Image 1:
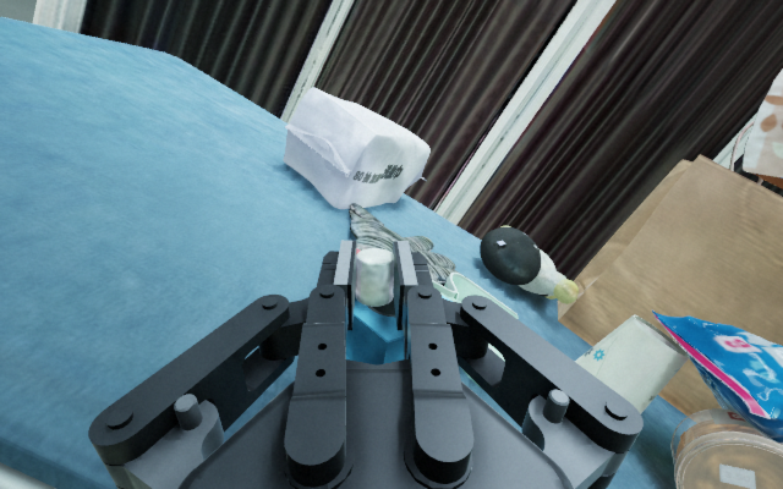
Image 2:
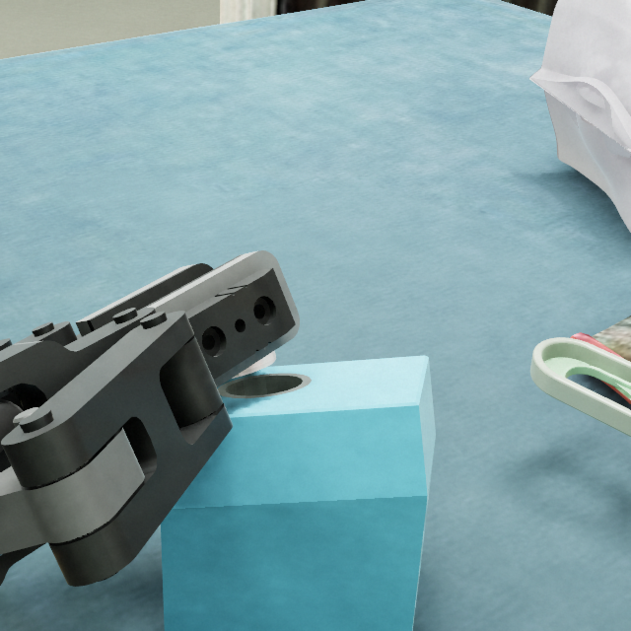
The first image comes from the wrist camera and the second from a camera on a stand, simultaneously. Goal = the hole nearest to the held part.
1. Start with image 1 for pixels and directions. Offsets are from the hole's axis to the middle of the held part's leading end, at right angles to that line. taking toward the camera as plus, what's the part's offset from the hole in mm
+0.7 mm

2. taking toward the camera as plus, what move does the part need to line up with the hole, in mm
-0.7 mm

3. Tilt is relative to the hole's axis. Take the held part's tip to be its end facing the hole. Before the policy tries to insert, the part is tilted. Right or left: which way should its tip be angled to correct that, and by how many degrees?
Left, 8 degrees

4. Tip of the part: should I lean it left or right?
Left.

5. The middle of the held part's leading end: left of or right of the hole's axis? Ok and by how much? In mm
7.5 mm left

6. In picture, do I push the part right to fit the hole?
Yes

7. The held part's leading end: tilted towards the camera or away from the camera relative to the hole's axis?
away

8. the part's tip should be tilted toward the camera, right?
yes
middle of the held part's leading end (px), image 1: (374,297)
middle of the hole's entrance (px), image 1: (389,305)
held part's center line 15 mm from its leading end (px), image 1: (375,268)
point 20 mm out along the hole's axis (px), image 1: (397,265)
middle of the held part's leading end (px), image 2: (242,370)
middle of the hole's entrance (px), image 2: (263,385)
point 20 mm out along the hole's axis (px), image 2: (253,301)
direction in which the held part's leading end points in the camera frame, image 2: [0.26, 0.96, 0.13]
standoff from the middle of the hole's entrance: 2.8 mm
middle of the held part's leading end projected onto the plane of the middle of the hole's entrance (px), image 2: (243,381)
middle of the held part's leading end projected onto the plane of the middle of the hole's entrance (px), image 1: (373,303)

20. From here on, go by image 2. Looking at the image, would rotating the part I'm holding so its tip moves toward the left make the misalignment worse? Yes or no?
No

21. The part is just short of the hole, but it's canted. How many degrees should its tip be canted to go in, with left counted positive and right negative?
+9°
